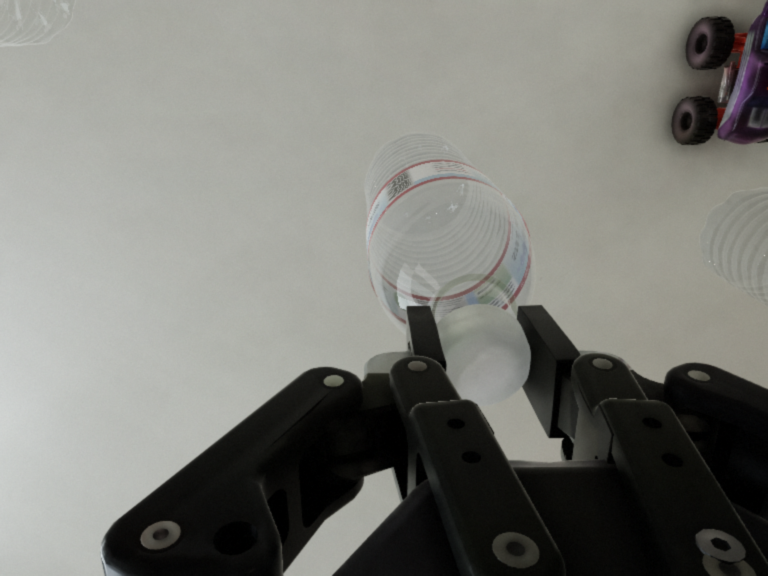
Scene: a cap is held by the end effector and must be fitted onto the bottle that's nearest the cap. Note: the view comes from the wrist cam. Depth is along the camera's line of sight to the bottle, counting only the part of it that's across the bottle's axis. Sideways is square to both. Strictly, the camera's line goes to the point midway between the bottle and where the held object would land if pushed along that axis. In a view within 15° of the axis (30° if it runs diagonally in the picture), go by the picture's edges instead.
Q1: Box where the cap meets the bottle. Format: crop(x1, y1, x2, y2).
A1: crop(390, 240, 570, 420)
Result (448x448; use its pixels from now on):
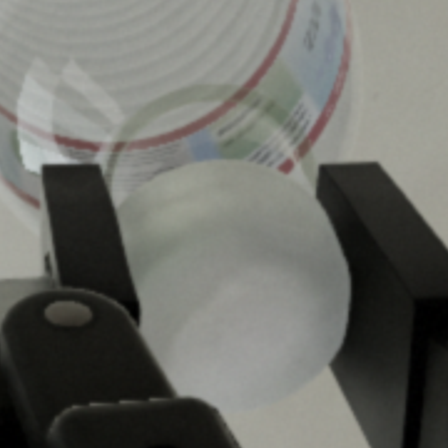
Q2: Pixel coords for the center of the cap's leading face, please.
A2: (212, 263)
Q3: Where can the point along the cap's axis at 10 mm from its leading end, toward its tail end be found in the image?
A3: (228, 313)
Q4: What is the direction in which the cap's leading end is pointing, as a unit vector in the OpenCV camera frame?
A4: [-0.03, -0.45, 0.89]
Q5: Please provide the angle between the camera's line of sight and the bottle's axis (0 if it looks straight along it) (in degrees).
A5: 30°
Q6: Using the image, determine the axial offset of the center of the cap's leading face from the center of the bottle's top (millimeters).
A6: 4.5 mm
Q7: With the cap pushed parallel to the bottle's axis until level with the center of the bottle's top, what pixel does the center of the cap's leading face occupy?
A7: (205, 246)
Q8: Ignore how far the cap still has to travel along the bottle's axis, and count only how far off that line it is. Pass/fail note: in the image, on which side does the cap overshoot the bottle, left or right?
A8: Left
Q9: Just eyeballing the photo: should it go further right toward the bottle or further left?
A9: It should go further right.
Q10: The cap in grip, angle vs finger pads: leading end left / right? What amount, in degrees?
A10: 0°
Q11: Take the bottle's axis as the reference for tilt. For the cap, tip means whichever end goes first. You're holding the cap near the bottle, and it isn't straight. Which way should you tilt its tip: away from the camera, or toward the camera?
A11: away
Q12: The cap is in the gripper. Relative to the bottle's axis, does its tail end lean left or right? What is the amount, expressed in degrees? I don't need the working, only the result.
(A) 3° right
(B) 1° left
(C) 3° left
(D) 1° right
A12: C
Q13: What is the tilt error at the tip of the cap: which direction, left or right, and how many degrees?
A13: Right, 3°
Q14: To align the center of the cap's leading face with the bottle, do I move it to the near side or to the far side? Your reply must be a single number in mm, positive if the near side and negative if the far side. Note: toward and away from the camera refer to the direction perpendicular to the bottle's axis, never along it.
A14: 1.6
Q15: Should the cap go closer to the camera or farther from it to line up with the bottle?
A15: Closer
